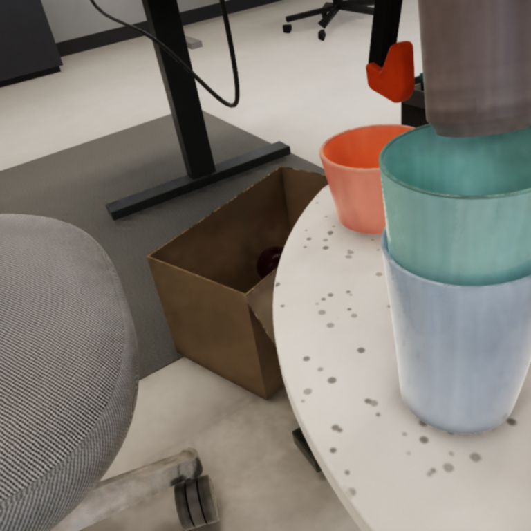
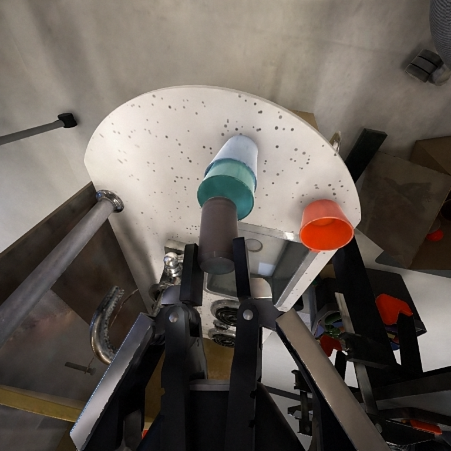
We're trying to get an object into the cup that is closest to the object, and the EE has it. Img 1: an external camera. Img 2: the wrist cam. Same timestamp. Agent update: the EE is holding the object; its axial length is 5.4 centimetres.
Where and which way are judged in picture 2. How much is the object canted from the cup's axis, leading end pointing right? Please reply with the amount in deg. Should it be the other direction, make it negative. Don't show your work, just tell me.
-13

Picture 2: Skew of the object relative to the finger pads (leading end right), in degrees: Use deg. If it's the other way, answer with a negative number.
-1

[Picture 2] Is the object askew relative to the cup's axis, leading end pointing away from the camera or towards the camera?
towards

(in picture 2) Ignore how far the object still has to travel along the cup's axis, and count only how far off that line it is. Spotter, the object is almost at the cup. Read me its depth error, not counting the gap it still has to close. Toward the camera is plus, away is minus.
-1.4 mm
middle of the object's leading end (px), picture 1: [484, 126]
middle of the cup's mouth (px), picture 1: [471, 154]
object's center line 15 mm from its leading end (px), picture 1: [482, 64]
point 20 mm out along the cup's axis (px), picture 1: [476, 77]
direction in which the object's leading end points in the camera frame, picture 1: [0.18, 0.92, 0.36]
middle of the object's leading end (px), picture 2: [219, 206]
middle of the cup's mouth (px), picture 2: [224, 200]
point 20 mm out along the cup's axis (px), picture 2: [219, 216]
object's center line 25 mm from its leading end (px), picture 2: [219, 231]
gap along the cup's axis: 7.9 mm
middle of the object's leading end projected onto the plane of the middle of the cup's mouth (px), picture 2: [221, 200]
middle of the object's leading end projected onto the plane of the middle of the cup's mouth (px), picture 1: [482, 155]

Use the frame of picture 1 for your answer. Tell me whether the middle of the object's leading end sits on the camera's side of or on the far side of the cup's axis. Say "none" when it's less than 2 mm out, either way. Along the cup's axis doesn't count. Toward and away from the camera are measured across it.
none

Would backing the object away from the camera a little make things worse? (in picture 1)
No

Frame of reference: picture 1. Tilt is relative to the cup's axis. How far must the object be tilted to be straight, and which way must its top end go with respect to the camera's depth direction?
12 degrees, top end toward the camera

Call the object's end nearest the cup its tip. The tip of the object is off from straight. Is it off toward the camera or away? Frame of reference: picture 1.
toward

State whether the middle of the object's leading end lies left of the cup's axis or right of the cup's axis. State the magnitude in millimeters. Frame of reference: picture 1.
2.7 mm right
